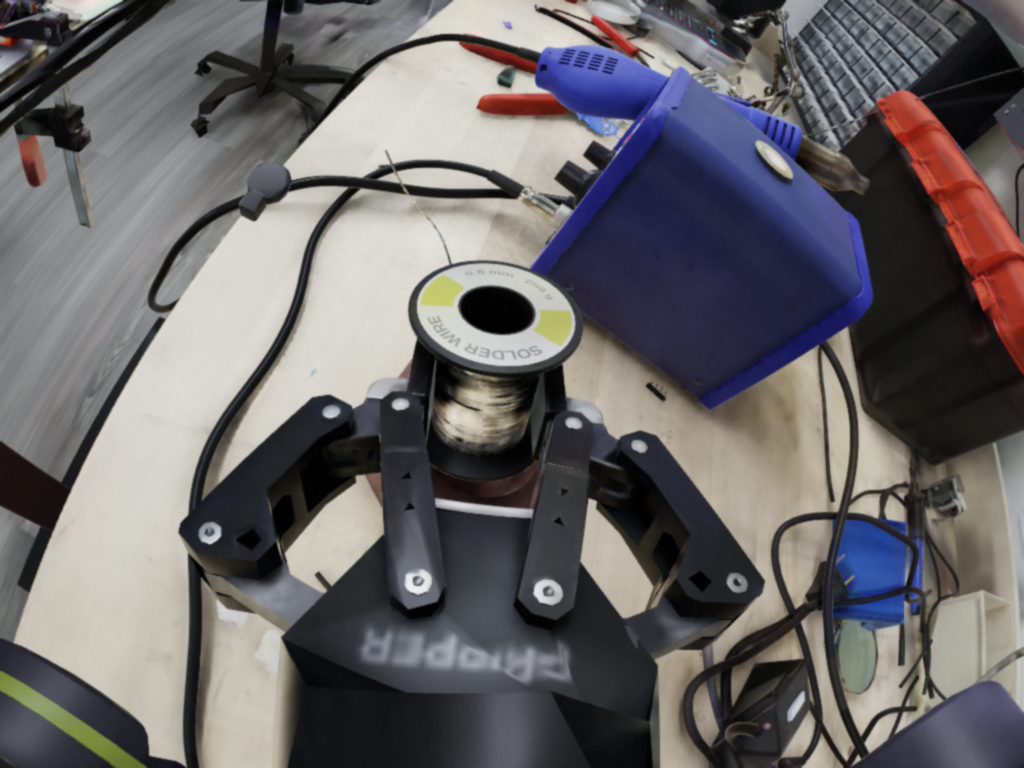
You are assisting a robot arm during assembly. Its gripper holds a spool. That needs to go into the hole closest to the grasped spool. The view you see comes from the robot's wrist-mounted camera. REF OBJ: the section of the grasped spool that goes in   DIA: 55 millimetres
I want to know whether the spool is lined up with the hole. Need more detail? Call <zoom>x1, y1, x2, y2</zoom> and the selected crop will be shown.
<zoom>310, 80, 820, 590</zoom>
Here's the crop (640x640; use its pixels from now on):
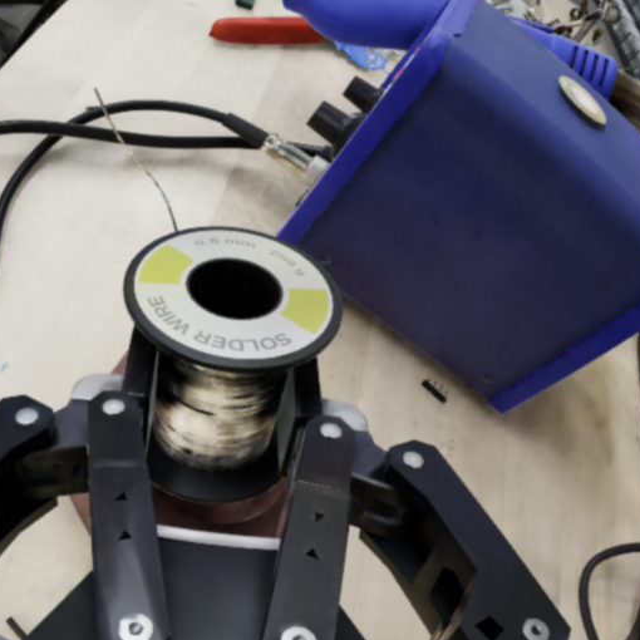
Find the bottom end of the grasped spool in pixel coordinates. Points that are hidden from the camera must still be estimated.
(210, 428)
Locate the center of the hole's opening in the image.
(216, 438)
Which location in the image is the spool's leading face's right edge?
(299, 428)
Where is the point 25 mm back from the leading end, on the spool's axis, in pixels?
(220, 370)
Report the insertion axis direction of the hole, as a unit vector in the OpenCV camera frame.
[-0.40, 0.42, 0.82]
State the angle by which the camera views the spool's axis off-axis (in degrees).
40
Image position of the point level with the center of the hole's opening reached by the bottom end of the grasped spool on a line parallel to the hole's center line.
(198, 440)
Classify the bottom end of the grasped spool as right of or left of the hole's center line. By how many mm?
6 mm left
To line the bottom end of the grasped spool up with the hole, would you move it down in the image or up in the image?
Up
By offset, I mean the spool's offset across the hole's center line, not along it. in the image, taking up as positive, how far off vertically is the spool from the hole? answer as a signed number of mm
-2 mm
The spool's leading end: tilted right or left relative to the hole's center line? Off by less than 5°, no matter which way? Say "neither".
Right
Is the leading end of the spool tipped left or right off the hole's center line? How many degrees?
14° right
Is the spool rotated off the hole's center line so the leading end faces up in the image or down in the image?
Down
